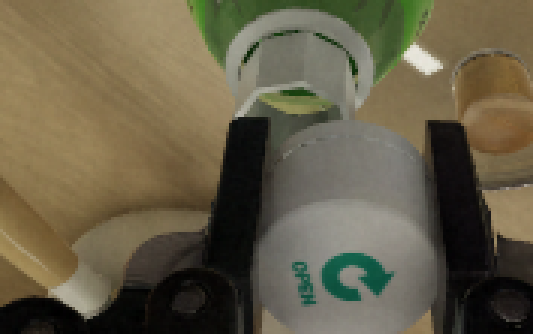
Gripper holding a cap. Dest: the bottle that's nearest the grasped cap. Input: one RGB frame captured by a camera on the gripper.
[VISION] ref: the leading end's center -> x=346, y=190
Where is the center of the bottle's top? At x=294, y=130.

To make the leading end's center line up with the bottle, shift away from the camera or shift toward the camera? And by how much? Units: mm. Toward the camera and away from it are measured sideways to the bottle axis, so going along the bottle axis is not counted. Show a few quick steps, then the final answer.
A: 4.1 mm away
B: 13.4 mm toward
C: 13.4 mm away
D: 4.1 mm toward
Leading end at x=346, y=190, bottle at x=294, y=130
Gap along the axis ≈ 19.2 mm
Pushed straight on, it lands at x=347, y=117
Its miss has a component of 15.8 px toward the camera
Scale that way ≈ 3.89 px/mm
Offset = 15.8 / 3.89 = 4.1 mm
=> A
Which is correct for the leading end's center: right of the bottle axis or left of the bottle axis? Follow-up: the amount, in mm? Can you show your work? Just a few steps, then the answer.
Leading end at x=346, y=190, bottle at x=294, y=130
Gap along the axis ≈ 19.2 mm
Pushed straight on, it lands at x=347, y=117
Its miss has a component of 52.4 px right
Scale that way ≈ 5.1 px/mm
Offset = 52.4 / 5.1 = 10.3 mm
=> right, 10.3 mm
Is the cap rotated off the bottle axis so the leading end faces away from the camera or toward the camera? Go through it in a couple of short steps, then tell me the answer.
Leading end at x=346, y=190
20 mm back along its center line: x=346, y=274
If it were straight, that would be at x=345, y=284
The difference has a component of 9.3 px toward the camera
At about 4.33 px/mm, that's 9.3 / 4.33 = 2.1 mm
Its back end leans asin(2.1 / 20) = 6° that way, so its leading end points away from the camera
=> away
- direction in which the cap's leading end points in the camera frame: [0.06, -0.43, 0.90]
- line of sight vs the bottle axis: 41°
